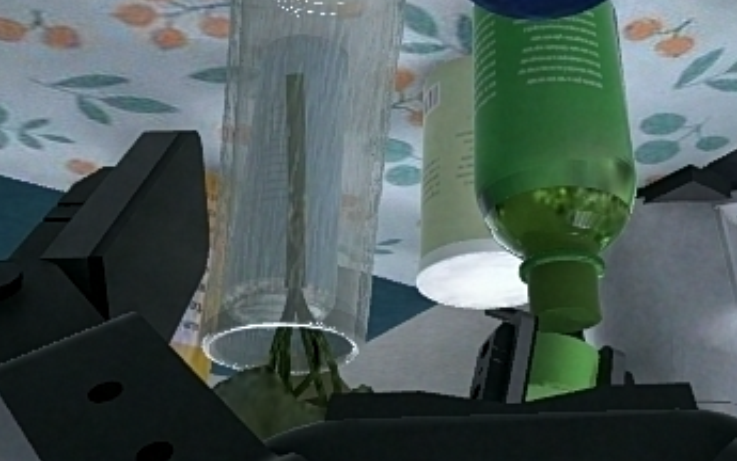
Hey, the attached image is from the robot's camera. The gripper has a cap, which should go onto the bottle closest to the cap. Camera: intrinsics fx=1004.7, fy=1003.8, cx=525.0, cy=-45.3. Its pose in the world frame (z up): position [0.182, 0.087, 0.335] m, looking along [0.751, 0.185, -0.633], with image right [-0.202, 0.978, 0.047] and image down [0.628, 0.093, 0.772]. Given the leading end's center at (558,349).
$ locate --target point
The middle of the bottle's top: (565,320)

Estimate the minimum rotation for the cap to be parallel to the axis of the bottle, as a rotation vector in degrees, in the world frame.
[-13, 0, 0]
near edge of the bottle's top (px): (564,307)

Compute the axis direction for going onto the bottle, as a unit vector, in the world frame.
[0.00, 0.00, -1.00]
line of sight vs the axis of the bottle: 71°

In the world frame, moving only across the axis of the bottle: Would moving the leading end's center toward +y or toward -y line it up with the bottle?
+y
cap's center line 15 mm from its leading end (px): (551,391)
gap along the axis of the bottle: 8.1 mm
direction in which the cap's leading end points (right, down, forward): [0.18, -0.73, 0.65]

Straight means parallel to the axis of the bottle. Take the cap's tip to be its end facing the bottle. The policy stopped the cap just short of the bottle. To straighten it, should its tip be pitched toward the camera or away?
Its tip should be pitched toward the camera.

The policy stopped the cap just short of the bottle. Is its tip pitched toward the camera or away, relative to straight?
Its tip is pitched away from the camera.
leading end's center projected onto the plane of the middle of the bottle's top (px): (557,326)

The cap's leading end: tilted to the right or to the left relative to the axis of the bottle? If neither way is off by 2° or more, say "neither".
right
